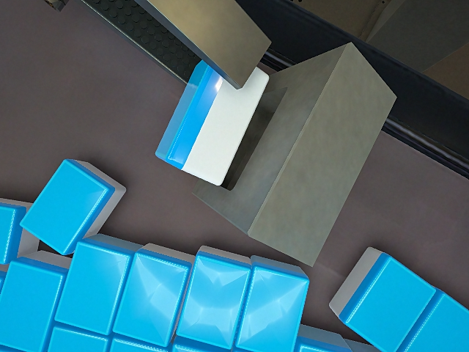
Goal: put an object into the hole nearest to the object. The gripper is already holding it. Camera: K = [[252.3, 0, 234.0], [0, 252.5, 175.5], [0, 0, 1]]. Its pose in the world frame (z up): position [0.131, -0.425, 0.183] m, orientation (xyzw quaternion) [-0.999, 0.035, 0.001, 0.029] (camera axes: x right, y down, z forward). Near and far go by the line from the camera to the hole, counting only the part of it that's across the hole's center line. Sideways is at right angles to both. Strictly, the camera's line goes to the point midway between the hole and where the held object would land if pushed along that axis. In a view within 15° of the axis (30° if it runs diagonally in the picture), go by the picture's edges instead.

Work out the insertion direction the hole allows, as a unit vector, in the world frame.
[0.74, -0.49, -0.46]
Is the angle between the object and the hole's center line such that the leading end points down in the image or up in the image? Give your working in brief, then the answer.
Leading end at [229, 131]
20 mm back along its center line: [192, 110]
If it were straight, that would be at [194, 107]
The difference has a component of 4.1 px down in the image
At about 2.26 px/mm, that's 4.1 / 2.26 = 1.8 mm
Its tail end leans asin(1.8 / 20) = 5° that way, so its leading end points up in the image
So: Up
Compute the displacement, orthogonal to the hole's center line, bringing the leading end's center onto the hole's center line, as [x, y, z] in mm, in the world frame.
[0.2, 1.3, -1.2]
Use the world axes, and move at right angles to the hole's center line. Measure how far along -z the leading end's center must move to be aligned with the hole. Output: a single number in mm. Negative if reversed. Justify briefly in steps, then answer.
Move down in the image ≈ -0.9 mm, along [-0.62, -0.76, -0.18]
Move farther from the camera ≈ 1.5 mm, along [-0.26, 0.42, -0.87]
z: -0.9 × -0.18 + 1.5 × -0.87 = -1.1 mm
So: 1.1
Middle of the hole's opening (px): [241, 137]
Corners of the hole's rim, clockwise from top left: [248, 98], [289, 86], [231, 191], [203, 178]
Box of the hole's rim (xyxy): [203, 86, 289, 191]
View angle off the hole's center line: 68 deg
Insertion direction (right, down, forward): [0.77, 0.47, 0.43]
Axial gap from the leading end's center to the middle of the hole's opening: 7.4 mm
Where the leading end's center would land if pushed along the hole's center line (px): [241, 139]
